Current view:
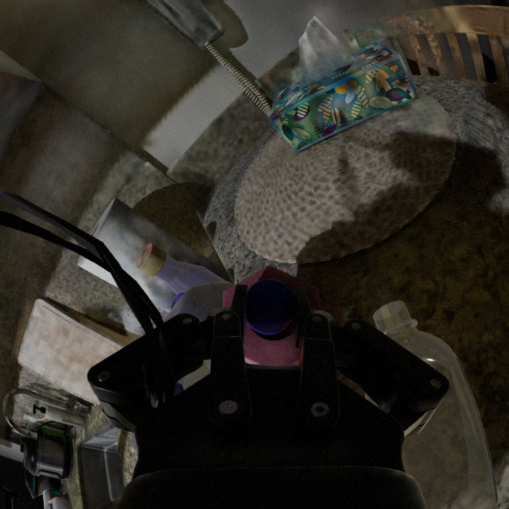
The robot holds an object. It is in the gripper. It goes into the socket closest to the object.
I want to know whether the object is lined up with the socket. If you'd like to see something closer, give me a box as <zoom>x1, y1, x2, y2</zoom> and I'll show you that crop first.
<zoom>210, 270, 310, 370</zoom>
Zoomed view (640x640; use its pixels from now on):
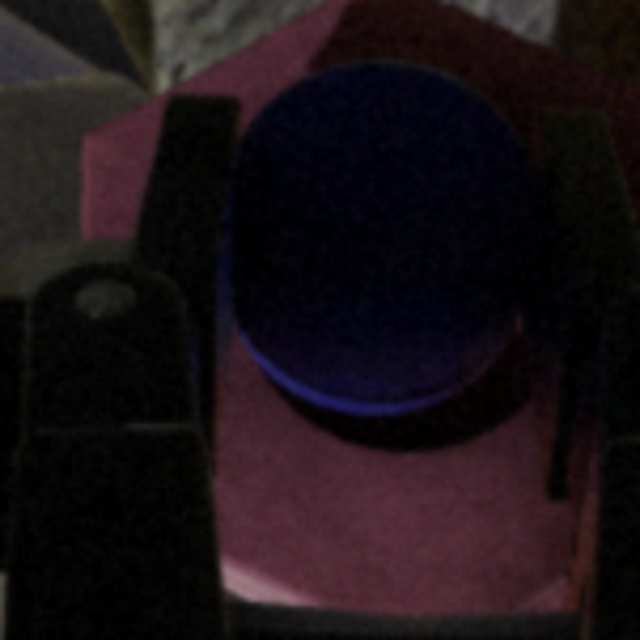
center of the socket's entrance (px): (405, 292)
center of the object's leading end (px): (374, 276)
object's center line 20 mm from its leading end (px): (385, 181)
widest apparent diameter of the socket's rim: 327 px
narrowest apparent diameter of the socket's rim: 308 px
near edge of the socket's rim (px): (368, 449)
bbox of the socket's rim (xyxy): [241, 143, 567, 451]
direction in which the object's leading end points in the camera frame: [0.00, 0.64, 0.77]
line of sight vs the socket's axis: 19 degrees
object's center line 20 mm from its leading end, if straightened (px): (388, 206)
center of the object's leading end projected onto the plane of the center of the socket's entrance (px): (371, 290)
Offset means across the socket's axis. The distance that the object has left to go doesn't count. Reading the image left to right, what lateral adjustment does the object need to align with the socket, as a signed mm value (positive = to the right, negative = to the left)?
+4 mm
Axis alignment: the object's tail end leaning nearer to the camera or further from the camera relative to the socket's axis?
further
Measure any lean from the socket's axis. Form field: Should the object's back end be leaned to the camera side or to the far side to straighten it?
The back end should be leaned 7° to the camera side.
